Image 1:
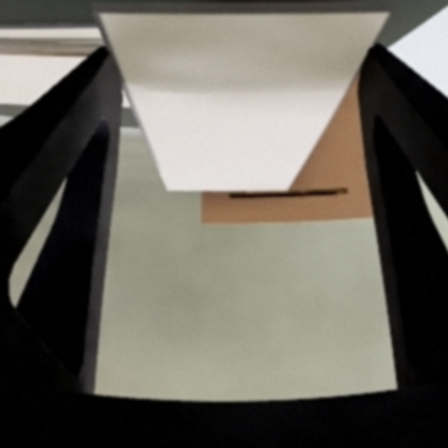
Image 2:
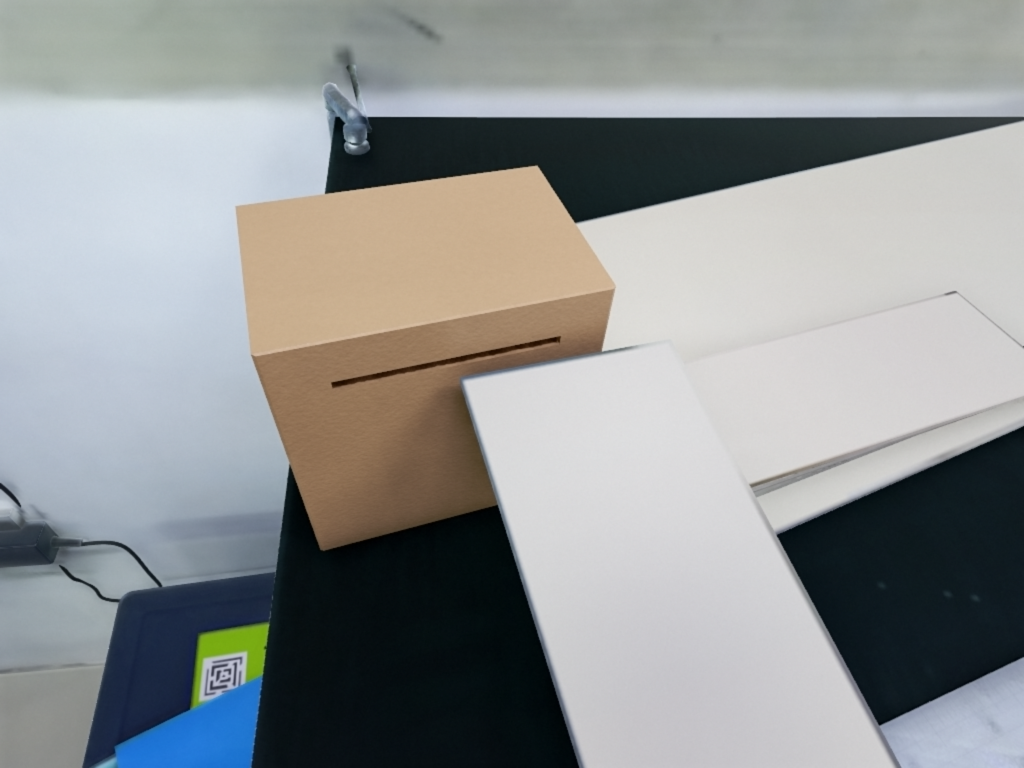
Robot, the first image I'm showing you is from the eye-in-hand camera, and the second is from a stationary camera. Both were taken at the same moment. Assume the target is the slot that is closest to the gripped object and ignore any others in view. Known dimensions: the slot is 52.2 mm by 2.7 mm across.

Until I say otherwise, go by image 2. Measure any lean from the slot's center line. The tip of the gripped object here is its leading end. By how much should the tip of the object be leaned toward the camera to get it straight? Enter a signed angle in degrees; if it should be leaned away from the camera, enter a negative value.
-6°
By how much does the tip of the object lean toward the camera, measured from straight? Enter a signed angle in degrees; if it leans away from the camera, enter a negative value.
6°
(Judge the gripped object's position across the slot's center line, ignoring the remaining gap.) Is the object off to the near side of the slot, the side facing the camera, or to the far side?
far
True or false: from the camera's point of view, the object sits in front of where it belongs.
False
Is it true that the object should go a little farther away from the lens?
No
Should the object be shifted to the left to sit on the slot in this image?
Yes
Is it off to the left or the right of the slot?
right
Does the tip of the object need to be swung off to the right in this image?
No.
